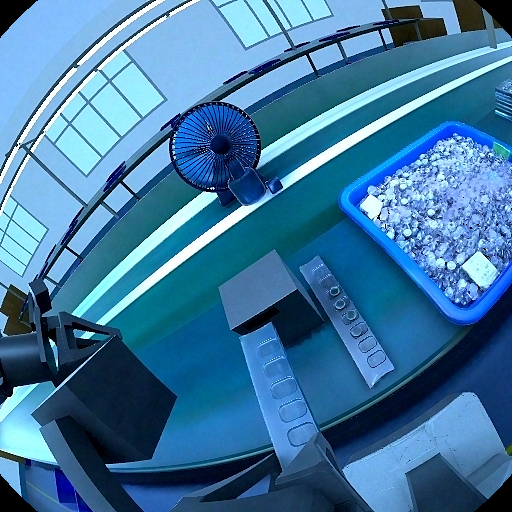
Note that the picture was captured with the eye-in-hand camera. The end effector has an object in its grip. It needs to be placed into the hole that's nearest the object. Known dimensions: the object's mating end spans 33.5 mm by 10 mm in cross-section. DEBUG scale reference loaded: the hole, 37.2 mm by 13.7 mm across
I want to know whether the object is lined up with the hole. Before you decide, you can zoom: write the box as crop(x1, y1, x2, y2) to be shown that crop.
crop(130, 240, 340, 450)
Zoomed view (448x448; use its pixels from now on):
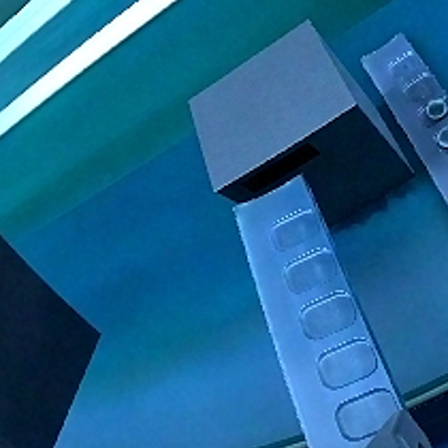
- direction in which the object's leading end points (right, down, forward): [-0.26, -0.53, 0.80]

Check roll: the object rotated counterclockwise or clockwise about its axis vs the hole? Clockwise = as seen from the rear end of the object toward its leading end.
clockwise
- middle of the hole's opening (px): x=280, y=169
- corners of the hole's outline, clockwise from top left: x=238, y=184, x=307, y=142, x=320, y=153, x=254, y=193

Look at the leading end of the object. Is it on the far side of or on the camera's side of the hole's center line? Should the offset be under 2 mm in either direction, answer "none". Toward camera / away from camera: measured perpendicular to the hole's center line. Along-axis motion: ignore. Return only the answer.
none
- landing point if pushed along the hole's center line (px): x=263, y=175

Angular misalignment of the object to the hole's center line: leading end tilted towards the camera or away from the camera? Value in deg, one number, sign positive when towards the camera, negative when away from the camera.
-8

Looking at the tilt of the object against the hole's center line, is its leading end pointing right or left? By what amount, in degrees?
1° right
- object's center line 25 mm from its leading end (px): x=287, y=241

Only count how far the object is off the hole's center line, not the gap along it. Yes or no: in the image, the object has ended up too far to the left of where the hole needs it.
Yes
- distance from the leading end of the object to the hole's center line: 8 mm
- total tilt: 8°
